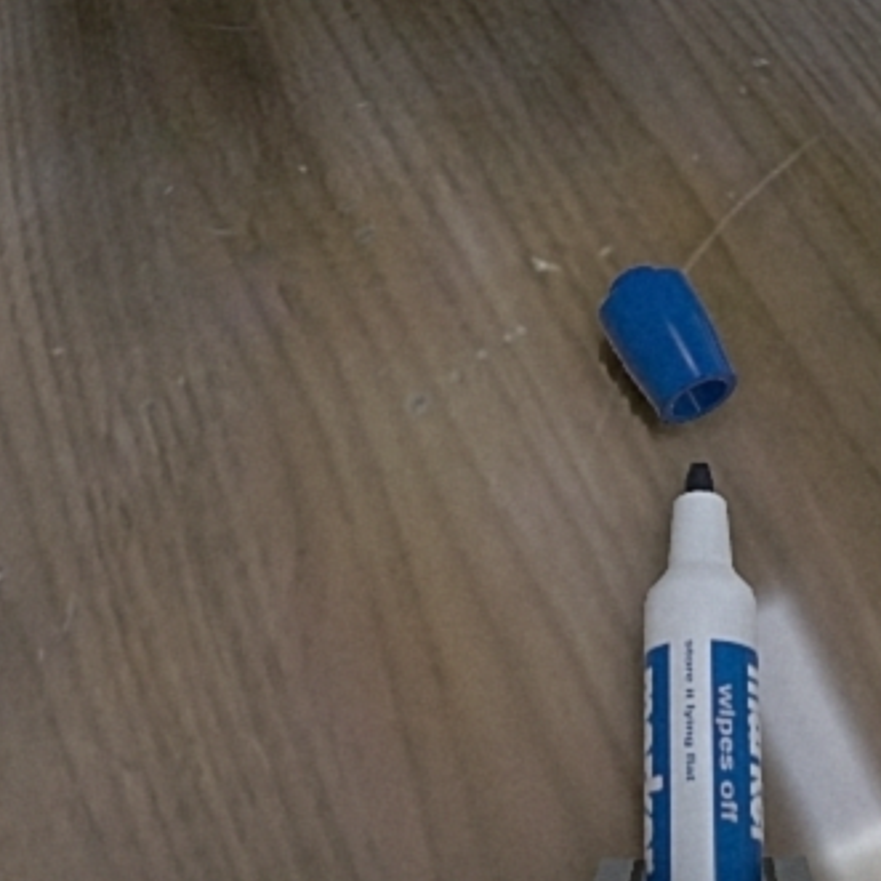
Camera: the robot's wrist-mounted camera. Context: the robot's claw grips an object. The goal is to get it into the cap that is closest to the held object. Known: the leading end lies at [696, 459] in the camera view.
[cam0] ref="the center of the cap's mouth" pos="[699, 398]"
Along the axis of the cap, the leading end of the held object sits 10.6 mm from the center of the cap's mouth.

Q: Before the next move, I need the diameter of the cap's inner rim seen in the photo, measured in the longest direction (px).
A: 60 px
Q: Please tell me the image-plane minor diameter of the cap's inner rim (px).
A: 25 px
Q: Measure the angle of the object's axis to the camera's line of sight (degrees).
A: 60.9°
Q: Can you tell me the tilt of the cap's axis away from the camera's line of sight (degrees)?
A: 65.3°
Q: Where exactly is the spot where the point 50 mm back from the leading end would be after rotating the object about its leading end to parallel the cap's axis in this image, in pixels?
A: [834, 715]
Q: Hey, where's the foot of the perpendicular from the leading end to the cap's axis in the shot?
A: [726, 446]
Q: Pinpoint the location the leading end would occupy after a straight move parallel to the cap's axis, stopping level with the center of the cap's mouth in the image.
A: [669, 411]
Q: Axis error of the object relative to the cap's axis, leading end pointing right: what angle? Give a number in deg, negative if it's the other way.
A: 24.3
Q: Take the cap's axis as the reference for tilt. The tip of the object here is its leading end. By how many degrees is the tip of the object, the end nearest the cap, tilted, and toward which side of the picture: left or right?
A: 24.3° to the right
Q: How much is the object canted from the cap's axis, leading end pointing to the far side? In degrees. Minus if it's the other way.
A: 10.8
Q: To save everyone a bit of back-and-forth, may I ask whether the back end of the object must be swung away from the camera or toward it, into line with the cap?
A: Away
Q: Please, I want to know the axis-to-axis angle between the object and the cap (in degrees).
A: 26.5°
